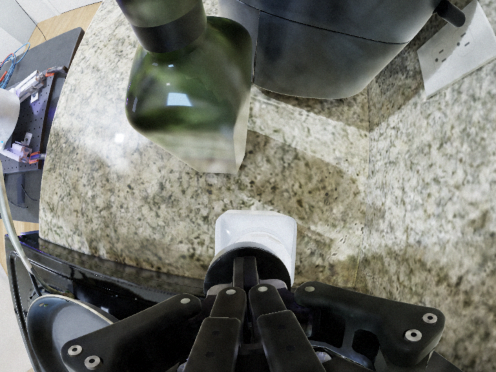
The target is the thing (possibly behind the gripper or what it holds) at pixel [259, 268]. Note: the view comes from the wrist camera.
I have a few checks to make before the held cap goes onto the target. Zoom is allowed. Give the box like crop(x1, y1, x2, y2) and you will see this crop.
crop(190, 180, 330, 320)
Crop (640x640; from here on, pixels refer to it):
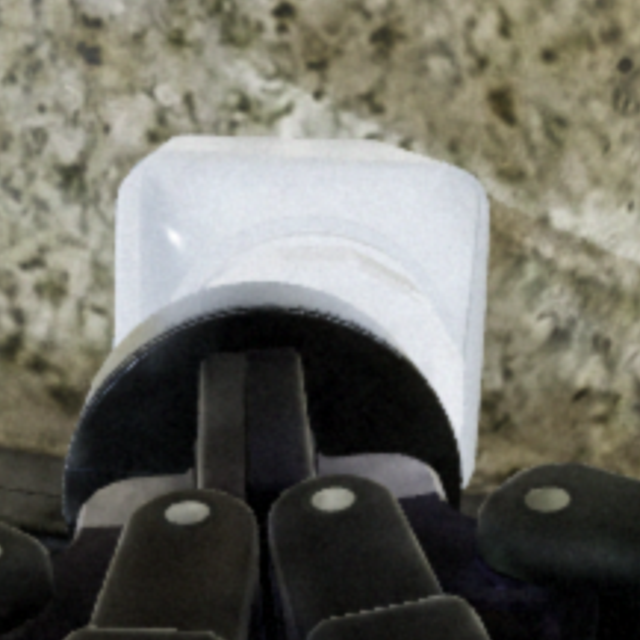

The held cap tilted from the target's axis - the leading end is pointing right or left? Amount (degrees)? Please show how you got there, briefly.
Leading end at (257, 453)
10 mm back along its center line: (261, 476)
If it were straight, that would be at (259, 476)
The difference has a component of 1.7 px right
At about 6.92 px/mm, that's 1.7 / 6.92 = 0.2 mm
Its rear end leans asin(0.2 / 10) = 1° that way, so its leading end points left
Final answer: 1° left

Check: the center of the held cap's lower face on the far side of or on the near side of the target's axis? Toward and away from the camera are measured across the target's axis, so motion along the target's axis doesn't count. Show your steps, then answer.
Leading end at (257, 453), target at (318, 404)
Gap along the axis ≈ 10.0 mm
Pushed straight on, it lands at (255, 432)
Its miss has a component of 16.4 px to the far side
Scale that way ≈ 5.72 px/mm
Offset = 16.4 / 5.72 = 2.9 mm
Final answer: far side

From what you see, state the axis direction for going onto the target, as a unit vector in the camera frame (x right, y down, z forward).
[-0.04, 0.06, 1.00]

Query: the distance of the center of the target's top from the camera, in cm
17.3 cm
